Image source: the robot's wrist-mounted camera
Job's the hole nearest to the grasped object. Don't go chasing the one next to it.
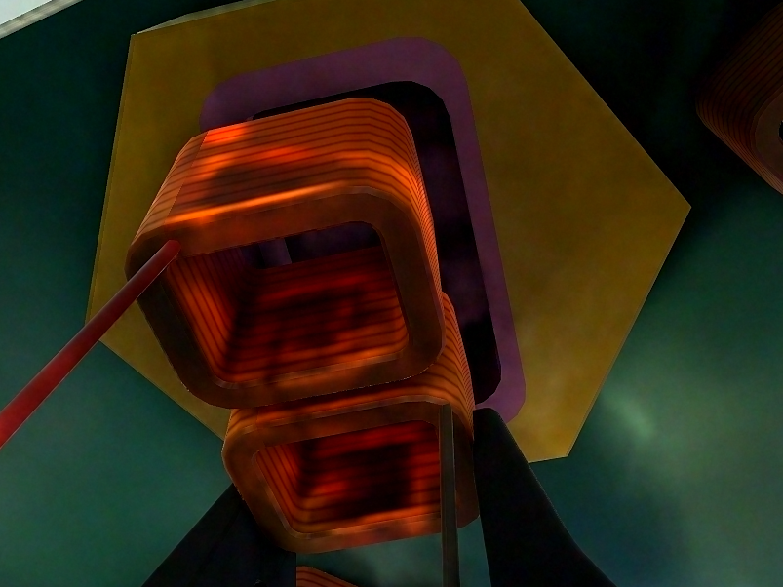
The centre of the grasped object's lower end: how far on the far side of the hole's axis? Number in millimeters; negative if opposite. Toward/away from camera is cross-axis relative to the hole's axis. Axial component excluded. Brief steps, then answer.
Leading end at (337, 284), hole at (374, 271)
Gap along the axis ≈ 7.4 mm
Pushed straight in, it lands at (342, 262)
Its miss has a component of 4.7 px toward the camera
Scale that way ≈ 6.08 px/mm
Offset = 4.7 / 6.08 = 0.8 mm
So: -0.8
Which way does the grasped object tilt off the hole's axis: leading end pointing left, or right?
Left
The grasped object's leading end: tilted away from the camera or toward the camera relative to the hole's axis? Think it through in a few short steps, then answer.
If it were straight, the grasped object would be seen about 28° from end-on
It's seen about 37° from end-on
Its rear end leans 37 - 28 = 9° away from the camera, so its leading end points toward the camera
So: Toward
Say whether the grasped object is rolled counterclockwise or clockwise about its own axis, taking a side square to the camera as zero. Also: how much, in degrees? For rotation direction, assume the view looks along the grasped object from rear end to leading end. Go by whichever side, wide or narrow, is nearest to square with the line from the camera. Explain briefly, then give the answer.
Across its leading end, its midline runs from (234, 305) to (444, 263)
Square to the camera, that would run from (228, 276) to (444, 293)
So it's rolled about 20° counterclockwise
So: Counterclockwise, 20°
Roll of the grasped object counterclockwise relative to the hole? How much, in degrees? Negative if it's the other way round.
0
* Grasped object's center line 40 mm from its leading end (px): (314, 547)
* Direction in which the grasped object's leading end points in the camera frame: [-0.02, -0.53, 0.85]
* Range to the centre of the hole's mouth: 10.8 cm
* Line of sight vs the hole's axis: 26°
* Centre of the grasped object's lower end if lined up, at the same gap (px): (371, 295)
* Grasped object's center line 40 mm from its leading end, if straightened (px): (293, 494)
